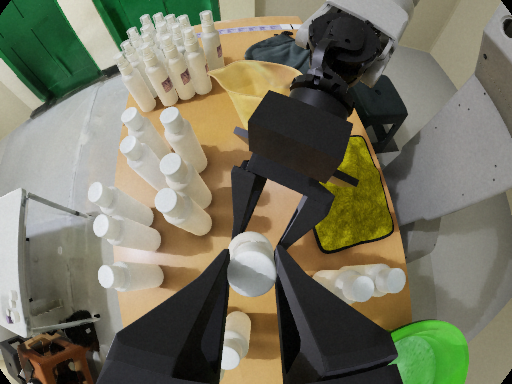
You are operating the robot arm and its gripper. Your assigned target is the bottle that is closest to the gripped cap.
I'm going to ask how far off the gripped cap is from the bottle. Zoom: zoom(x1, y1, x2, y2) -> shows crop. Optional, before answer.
zoom(200, 210, 300, 310)
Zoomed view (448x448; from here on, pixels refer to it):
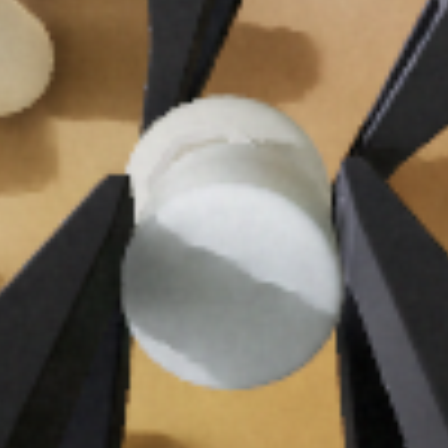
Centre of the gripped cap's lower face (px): [235, 234]
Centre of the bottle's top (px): [215, 194]
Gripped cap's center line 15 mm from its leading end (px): [233, 271]
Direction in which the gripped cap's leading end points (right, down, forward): [0.00, 0.03, 1.00]
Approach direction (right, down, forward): [0.02, 0.31, 0.95]
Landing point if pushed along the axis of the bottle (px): [238, 233]
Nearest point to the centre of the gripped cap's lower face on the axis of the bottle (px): [211, 192]
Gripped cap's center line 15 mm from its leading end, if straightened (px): [231, 235]

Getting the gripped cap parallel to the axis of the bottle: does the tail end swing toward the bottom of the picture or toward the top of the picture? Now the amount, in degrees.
16° up

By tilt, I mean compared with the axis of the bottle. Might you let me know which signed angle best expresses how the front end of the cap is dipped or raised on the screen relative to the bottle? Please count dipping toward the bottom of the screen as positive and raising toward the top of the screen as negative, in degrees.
-16°

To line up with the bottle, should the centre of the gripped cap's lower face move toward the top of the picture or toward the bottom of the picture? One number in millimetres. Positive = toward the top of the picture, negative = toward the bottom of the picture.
5.6
